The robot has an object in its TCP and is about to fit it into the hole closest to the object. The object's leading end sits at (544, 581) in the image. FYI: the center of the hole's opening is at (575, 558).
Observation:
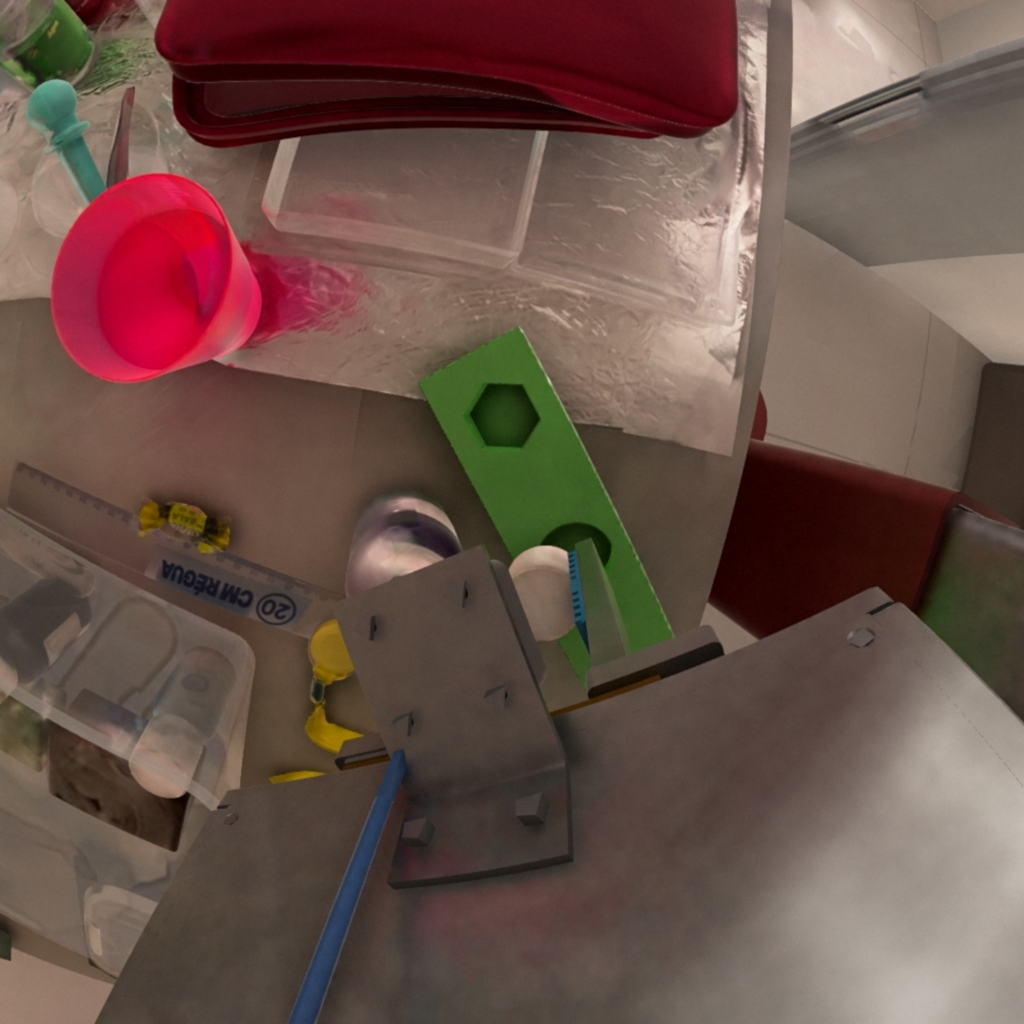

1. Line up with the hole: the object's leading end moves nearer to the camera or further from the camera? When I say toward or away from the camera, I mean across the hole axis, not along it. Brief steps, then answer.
Leading end at (544, 581), hole at (575, 558)
Gap along the axis ≈ 23.2 mm
Pushed straight in, it lands at (547, 560)
Its miss has a component of 3.3 px further from the camera
Scale that way ≈ 2.38 px/mm
Offset = 3.3 / 2.38 = 1.4 mm
=> Nearer
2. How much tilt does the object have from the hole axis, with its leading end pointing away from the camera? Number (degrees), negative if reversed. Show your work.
If it were straight, the object would be seen about 21° from end-on
It's seen about 20° from end-on
Its back end leans 21 - 20 = 1° nearer to the camera, so its leading end points further from the camera
=> +1
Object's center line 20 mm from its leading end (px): (540, 601)
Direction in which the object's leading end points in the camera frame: [0.12, -0.20, 0.97]
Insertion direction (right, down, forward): [0.11, -0.23, 0.97]
